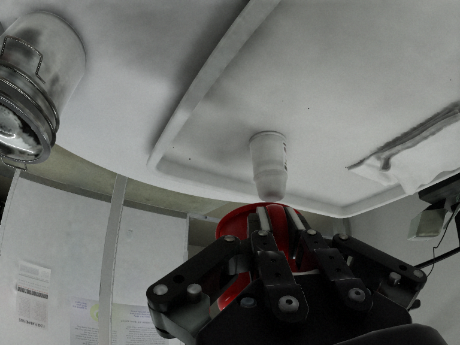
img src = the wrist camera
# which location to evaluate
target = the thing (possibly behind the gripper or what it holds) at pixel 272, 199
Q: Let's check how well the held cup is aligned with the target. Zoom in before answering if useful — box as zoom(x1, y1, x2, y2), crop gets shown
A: zoom(180, 150, 320, 290)
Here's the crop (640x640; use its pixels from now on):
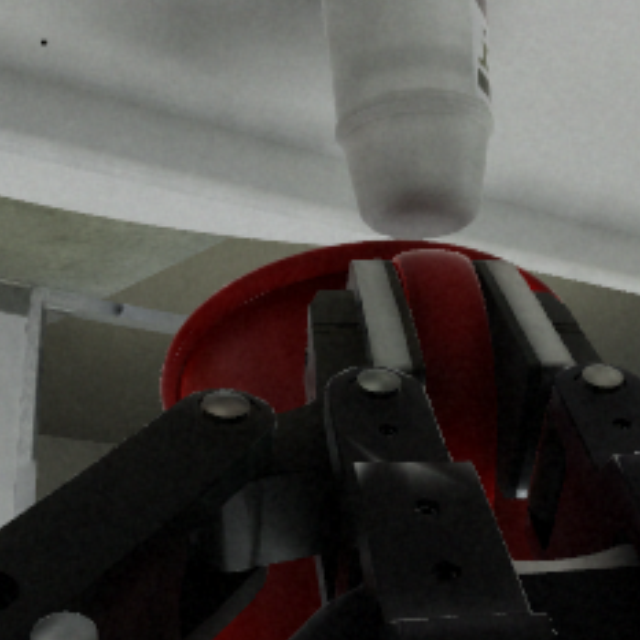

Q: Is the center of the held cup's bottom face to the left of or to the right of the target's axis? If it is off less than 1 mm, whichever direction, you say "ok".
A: left

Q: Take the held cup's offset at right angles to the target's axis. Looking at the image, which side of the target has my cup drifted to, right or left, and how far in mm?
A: Left, 12.2 mm

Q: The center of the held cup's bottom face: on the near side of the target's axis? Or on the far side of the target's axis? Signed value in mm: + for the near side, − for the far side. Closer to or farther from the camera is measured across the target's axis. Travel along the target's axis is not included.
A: -1.4

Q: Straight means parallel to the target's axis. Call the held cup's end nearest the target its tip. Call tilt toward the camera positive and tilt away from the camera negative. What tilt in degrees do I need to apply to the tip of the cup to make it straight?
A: +27°

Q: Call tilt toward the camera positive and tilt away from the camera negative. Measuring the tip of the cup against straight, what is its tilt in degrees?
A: -27°
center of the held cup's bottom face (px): (372, 381)
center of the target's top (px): (421, 226)
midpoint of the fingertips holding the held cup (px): (424, 318)
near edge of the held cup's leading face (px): (353, 234)
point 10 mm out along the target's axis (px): (423, 268)
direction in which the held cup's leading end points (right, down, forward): [0.02, -0.60, 0.80]
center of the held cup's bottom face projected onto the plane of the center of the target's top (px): (367, 231)
